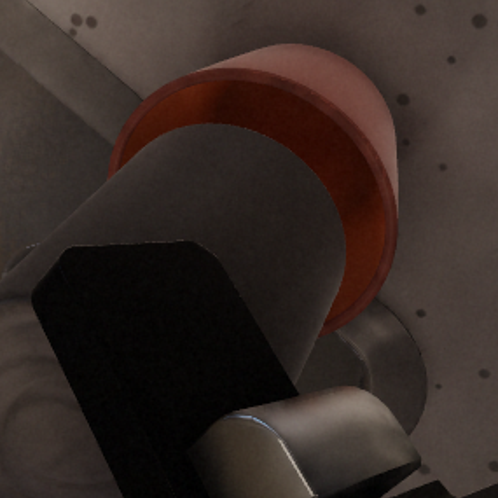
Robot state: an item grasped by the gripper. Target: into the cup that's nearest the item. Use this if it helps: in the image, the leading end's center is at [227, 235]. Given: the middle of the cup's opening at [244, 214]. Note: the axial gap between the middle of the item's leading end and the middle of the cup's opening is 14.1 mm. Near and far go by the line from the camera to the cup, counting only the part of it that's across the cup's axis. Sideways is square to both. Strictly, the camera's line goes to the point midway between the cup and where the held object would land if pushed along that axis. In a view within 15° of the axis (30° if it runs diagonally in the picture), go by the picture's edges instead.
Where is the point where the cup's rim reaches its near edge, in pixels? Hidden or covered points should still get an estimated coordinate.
[318, 109]
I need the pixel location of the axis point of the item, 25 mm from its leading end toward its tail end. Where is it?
[174, 308]
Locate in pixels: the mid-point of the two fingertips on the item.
[35, 358]
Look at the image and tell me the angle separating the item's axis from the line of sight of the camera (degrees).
33.6 degrees
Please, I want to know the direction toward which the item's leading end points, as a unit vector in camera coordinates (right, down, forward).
[0.33, -0.34, 0.88]
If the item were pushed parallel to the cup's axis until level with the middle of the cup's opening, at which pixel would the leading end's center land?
[251, 201]
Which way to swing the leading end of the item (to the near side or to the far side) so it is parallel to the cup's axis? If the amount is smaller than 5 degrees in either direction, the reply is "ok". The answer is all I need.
ok
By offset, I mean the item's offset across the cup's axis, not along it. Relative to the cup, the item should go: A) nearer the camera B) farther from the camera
B
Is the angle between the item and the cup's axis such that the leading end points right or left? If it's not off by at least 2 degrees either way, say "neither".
neither
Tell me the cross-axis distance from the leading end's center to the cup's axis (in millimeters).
3.2 mm
